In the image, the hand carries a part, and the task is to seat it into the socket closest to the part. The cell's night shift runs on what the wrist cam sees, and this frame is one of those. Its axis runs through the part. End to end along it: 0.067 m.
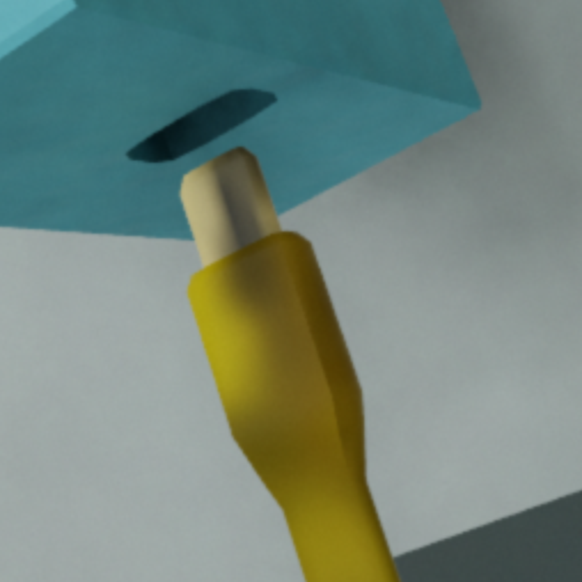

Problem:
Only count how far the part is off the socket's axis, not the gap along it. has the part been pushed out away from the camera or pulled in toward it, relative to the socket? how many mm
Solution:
pulled in toward the camera, 4.8 mm
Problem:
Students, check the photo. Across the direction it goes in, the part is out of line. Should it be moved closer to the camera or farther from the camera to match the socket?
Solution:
Farther
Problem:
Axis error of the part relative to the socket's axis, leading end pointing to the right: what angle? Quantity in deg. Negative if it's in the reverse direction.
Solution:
1
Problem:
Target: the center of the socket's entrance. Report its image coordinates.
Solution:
[200, 127]
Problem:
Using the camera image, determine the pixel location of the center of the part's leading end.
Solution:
[213, 163]
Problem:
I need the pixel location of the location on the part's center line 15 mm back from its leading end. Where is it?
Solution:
[280, 365]
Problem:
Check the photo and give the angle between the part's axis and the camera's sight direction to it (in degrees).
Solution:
72
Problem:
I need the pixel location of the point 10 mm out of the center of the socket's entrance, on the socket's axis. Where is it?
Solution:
[243, 251]
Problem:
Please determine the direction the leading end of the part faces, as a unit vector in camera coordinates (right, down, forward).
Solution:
[-0.29, -0.91, 0.28]
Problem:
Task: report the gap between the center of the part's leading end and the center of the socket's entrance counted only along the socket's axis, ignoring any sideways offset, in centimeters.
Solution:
0.45
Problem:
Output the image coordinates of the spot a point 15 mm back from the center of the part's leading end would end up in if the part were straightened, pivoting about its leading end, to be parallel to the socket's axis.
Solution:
[283, 365]
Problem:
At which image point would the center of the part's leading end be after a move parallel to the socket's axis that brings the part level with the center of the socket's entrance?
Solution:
[194, 105]
